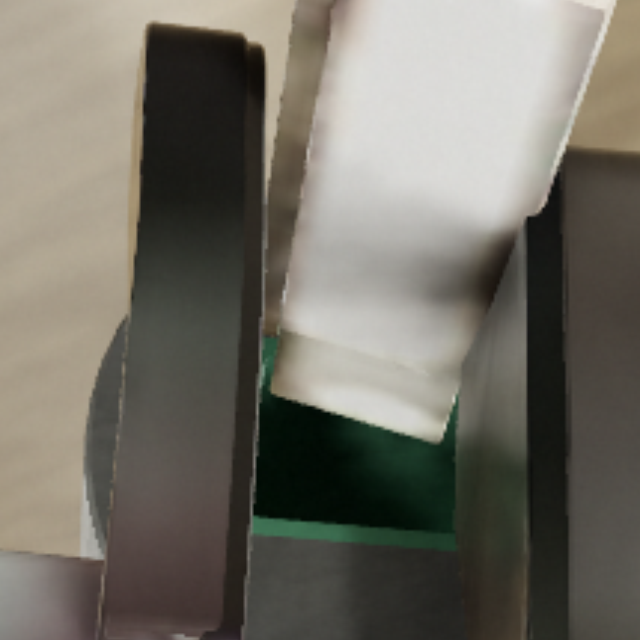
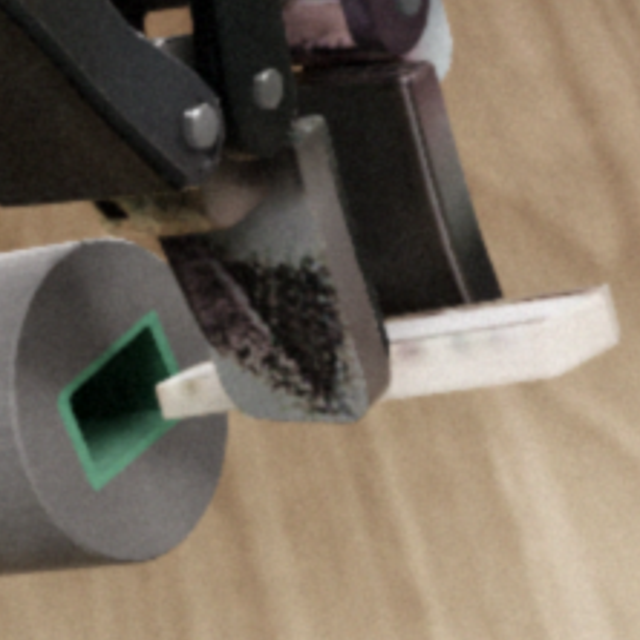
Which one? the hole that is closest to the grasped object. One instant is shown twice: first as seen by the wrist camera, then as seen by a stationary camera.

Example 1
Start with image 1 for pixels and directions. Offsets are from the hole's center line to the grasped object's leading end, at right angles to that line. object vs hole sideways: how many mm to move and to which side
3 mm, right

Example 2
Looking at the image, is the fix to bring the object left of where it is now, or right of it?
The fix is to bring it right.

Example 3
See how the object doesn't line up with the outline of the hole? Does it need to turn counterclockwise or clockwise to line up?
counterclockwise

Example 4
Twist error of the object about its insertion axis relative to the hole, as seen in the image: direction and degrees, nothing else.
clockwise 11°

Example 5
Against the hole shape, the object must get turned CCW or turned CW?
CCW

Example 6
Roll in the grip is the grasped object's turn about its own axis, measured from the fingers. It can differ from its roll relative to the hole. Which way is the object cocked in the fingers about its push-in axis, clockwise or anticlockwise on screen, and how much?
clockwise, 13°

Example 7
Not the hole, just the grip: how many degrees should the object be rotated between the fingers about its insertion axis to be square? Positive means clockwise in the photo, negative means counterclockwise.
-13°

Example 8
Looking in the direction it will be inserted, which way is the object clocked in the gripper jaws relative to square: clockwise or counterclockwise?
Clockwise
